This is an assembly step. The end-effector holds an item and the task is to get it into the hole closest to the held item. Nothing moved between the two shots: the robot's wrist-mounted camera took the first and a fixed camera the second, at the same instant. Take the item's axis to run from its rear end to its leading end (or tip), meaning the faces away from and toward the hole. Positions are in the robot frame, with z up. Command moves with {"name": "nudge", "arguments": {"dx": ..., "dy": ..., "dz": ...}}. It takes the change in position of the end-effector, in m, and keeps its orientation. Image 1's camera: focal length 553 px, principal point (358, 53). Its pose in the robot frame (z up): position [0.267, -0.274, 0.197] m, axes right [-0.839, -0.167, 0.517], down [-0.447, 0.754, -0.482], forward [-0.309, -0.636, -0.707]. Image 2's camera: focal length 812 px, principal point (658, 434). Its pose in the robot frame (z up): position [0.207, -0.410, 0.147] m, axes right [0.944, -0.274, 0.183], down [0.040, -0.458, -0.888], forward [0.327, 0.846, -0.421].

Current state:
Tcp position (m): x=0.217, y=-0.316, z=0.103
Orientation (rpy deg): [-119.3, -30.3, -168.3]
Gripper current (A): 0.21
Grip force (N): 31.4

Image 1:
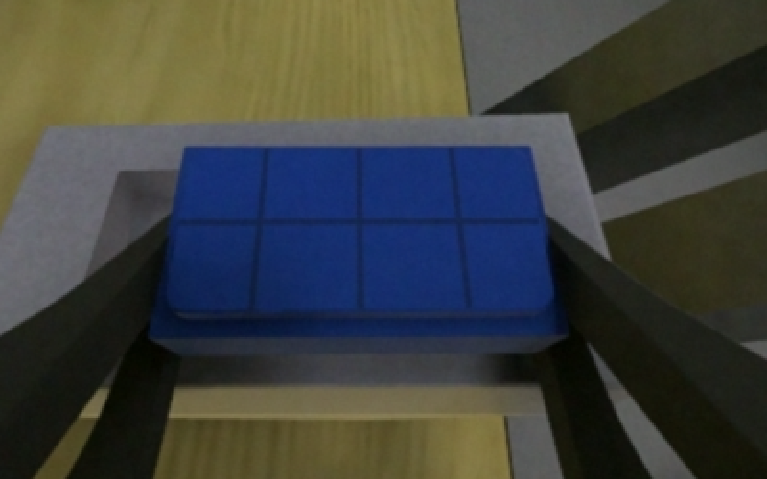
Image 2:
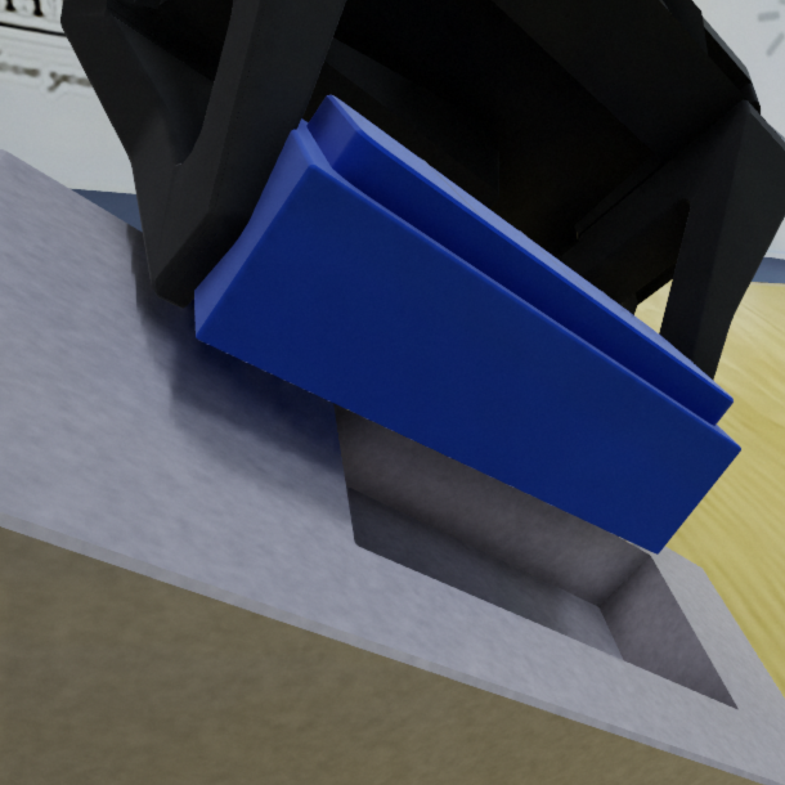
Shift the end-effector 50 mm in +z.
{"name": "nudge", "arguments": {"dx": 0.000, "dy": 0.000, "dz": 0.050}}
